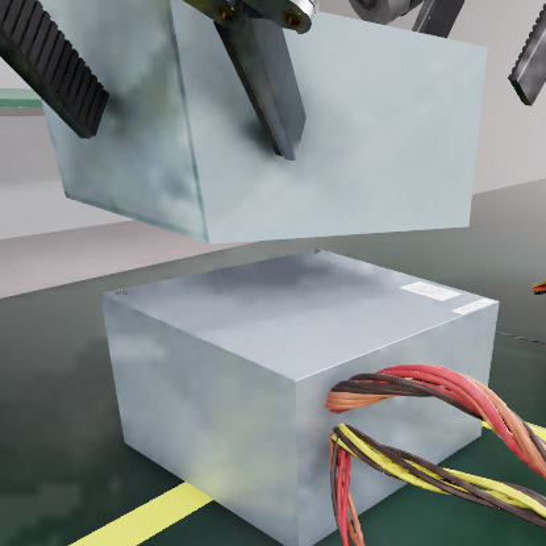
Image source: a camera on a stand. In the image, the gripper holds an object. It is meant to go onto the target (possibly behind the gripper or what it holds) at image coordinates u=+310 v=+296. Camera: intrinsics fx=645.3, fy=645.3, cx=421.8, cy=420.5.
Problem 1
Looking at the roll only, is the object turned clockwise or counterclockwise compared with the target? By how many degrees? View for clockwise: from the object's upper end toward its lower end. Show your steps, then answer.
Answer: Across its lower end, its midline runs from (125, 217) to (377, 208)
Matched to the target, that would run from (135, 220) to (367, 206)
So it's rolled about 6° clockwise
Final answer: 6° clockwise
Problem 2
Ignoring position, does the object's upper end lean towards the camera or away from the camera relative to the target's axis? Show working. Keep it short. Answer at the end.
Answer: If it were straight, the object would be seen about 79° from end-on
It's seen about 83° from end-on
Its upper end leans 83 - 79 = 4° away from the camera, so its lower end points towards the camera
Final answer: Away
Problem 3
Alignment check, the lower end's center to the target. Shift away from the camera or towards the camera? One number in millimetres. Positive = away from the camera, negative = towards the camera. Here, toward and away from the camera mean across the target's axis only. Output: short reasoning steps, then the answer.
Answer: Lower end at (271, 212), target at (310, 296)
Gap along the axis ≈ 35.8 mm
Pushed straight on, it lands at (273, 277)
Its miss has a component of 18.5 px away from the camera
Scale that way ≈ 0.56 px/mm
Offset = 18.5 / 0.56 = 33.0 mm
Final answer: -33.0
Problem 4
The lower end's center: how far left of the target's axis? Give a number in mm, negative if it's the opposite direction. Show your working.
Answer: Lower end at (271, 212), target at (310, 296)
Gap along the axis ≈ 35.8 mm
Pushed straight on, it lands at (273, 277)
Its miss has a component of 36.9 px left
Scale that way ≈ 1.88 px/mm
Offset = 36.9 / 1.88 = 19.6 mm
Final answer: 19.6
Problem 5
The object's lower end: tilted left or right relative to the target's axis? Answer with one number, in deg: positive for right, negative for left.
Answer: -1
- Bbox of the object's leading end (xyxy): [63, 193, 468, 245]
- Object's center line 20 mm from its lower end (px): (270, 172)
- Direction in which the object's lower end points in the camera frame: [-0.08, 0.91, 0.41]
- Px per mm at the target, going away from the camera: 0.6
